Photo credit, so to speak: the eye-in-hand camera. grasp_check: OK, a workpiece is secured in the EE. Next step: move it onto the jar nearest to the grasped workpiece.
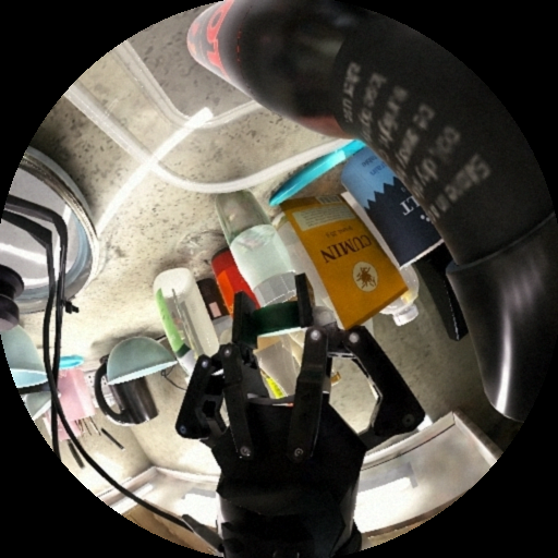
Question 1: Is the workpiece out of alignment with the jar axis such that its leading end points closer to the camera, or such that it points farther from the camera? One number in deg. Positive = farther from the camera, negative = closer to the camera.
6

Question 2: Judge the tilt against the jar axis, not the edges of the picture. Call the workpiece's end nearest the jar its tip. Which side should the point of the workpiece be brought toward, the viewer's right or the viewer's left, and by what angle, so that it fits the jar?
The viewer's left, 14°

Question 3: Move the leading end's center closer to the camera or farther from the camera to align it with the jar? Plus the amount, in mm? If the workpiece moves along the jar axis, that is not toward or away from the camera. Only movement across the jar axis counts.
Unclear from this view: probably between 6.0 mm closer and 19.0 mm farther. A closer look or another angle would help.

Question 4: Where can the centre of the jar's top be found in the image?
(282, 299)

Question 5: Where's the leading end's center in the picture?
(280, 308)

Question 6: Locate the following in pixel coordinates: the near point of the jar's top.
(281, 295)

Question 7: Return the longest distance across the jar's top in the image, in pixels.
47 px

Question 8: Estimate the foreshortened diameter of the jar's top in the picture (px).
7 px

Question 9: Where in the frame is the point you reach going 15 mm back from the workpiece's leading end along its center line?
(284, 328)

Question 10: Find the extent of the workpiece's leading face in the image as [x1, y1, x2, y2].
[251, 299, 308, 315]

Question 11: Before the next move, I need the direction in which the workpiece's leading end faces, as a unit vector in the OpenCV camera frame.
[-0.20, -0.92, 0.34]

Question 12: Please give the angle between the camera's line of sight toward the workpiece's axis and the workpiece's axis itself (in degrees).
79°

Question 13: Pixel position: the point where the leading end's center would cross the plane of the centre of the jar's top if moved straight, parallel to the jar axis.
(276, 300)

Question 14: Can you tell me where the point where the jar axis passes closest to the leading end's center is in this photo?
(286, 306)
